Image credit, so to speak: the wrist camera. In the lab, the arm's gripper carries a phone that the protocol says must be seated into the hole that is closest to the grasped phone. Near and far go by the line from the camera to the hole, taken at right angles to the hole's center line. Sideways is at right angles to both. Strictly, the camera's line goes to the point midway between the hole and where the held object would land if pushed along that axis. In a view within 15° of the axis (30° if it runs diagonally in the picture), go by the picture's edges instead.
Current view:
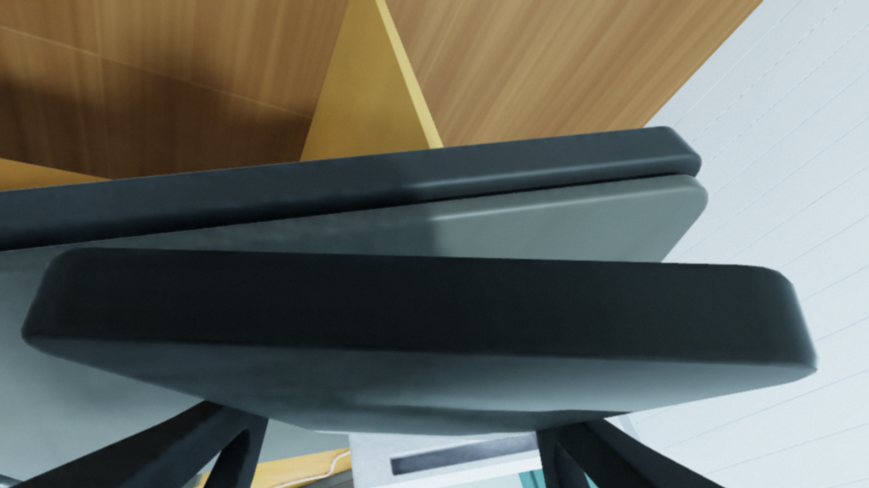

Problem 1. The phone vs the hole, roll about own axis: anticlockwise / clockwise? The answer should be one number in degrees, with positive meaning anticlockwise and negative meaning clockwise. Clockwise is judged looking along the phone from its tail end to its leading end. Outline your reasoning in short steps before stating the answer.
Across its leading end, its midline runs from (326, 422) to (479, 429)
Matched to the hole, that would run from (327, 439) to (477, 412)
So it's rolled about 12° clockwise
Final answer: -12
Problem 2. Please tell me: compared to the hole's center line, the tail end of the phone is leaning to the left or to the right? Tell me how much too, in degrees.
4 deg right
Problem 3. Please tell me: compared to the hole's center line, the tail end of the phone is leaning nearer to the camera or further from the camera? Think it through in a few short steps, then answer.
Leading end at (402, 425)
50 mm back along its center line: (402, 415)
If it were straight, that would be at (405, 378)
The difference has a component of 34.0 px nearer to the camera
At about 2.8 px/mm, that's 34.0 / 2.8 = 12.1 mm
Its tail end leans asin(12.1 / 50) = 14° that way, so its leading end points further from the camera
Final answer: nearer
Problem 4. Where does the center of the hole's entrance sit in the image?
(467, 451)
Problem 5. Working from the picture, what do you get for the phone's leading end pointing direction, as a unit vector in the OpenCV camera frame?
[0.03, 0.38, 0.92]
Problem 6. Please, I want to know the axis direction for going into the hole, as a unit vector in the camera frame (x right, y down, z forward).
[0.00, 0.60, 0.80]
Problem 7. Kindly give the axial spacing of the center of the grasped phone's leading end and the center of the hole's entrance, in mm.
25.9
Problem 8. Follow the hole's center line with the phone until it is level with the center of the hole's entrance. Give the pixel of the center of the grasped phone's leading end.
(401, 442)
